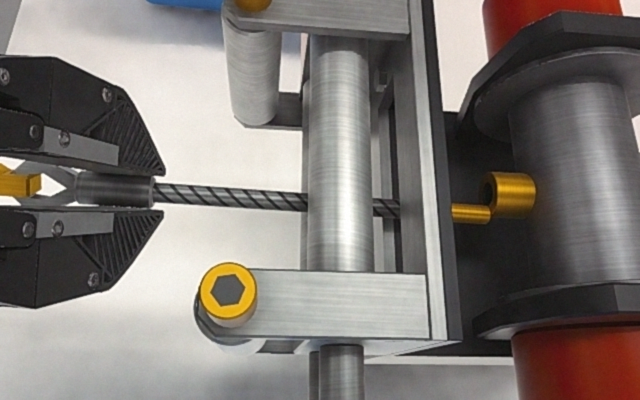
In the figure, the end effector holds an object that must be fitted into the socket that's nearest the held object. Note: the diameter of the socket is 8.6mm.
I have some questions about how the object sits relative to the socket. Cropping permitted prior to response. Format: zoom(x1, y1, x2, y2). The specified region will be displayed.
zoom(440, 150, 540, 250)
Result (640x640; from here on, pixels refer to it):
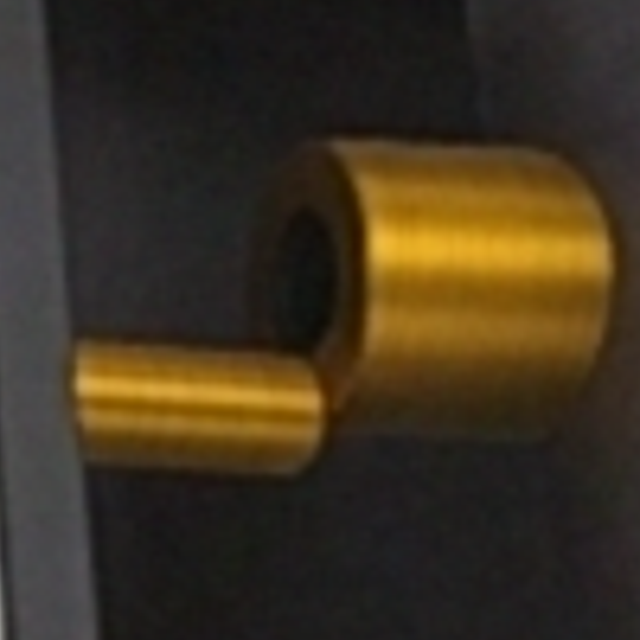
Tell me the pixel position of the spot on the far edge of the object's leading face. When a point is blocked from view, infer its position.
(273, 413)
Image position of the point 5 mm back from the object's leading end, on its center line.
(232, 411)
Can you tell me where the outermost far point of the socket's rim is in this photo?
(276, 285)
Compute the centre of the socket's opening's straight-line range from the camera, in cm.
23.4 cm
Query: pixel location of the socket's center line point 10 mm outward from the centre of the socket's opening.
(163, 278)
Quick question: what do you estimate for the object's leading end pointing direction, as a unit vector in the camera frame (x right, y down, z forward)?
[0.98, 0.07, 0.17]
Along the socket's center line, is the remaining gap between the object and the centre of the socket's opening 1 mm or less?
yes
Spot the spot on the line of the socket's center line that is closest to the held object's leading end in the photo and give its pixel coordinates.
(297, 285)
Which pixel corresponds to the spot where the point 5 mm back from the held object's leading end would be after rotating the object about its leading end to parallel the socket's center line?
(230, 413)
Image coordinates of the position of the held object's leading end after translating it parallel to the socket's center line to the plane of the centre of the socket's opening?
(308, 416)
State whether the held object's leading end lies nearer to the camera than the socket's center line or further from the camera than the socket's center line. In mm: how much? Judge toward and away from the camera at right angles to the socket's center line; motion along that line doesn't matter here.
1.6 mm nearer
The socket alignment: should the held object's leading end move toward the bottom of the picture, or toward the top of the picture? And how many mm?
9.0 mm up
